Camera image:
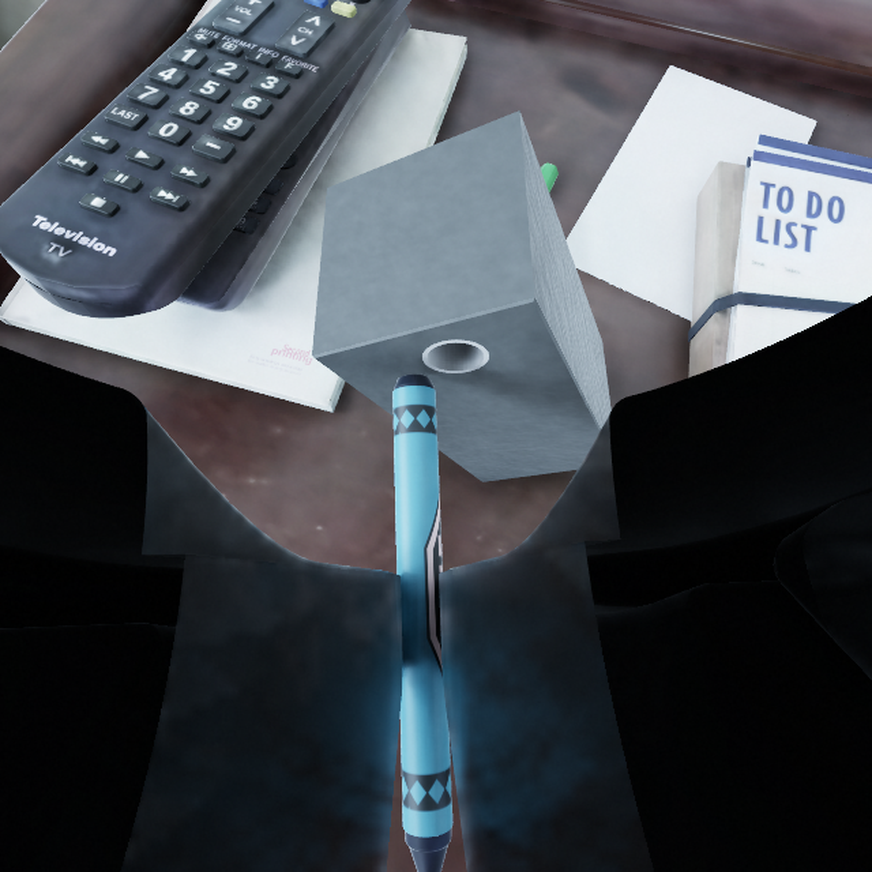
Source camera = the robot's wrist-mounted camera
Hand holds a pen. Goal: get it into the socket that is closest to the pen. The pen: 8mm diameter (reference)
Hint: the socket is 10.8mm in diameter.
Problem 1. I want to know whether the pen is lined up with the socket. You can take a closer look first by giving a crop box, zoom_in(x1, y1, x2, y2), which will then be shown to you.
zoom_in(270, 320, 530, 580)
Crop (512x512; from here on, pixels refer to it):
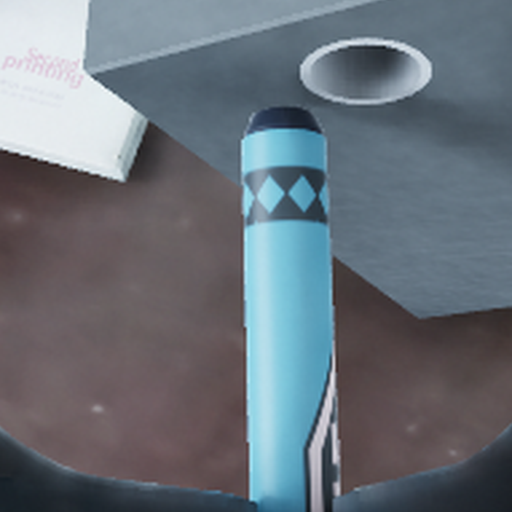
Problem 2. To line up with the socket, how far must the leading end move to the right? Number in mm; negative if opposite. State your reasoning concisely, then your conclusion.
Leading end at [282, 110], socket at [365, 73]
Gap along the axis ≈ 3.9 mm
Pushed straight in, it lands at [283, 74]
Its miss has a component of 82.2 px to the left
Scale that way ≈ 10.33 px/mm
Offset = 82.2 / 10.33 = 8.0 mm
Answer: 8.0
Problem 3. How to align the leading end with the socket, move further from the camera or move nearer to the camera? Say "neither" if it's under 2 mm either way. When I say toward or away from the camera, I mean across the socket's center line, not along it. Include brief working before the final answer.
Leading end at [282, 110], socket at [365, 73]
Gap along the axis ≈ 3.9 mm
Pushed straight in, it lands at [283, 74]
Its miss has a component of 1.4 px further from the camera
Scale that way ≈ 5.13 px/mm
Offset = 1.4 / 5.13 = 0.3 mm
Answer: neither
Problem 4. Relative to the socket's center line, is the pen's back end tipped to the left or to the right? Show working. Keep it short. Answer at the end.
Leading end at [282, 110]
30 mm back along its center line: [293, 429]
If it were straight, that would be at [278, 423]
The difference has a component of 12.9 px to the right
At about 11.41 px/mm, that's 12.9 / 11.41 = 1.1 mm
Its back end leans asin(1.1 / 30) = 2° that way, so its leading end points to the left
Answer: right
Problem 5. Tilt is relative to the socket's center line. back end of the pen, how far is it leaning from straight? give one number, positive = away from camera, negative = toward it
+9°
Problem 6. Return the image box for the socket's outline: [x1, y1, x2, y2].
[309, 44, 421, 100]
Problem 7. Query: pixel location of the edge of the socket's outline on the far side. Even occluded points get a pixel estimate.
[363, 100]
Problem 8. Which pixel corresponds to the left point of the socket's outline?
[309, 73]
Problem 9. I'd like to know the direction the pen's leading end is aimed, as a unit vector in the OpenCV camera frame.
[-0.04, -0.98, 0.21]
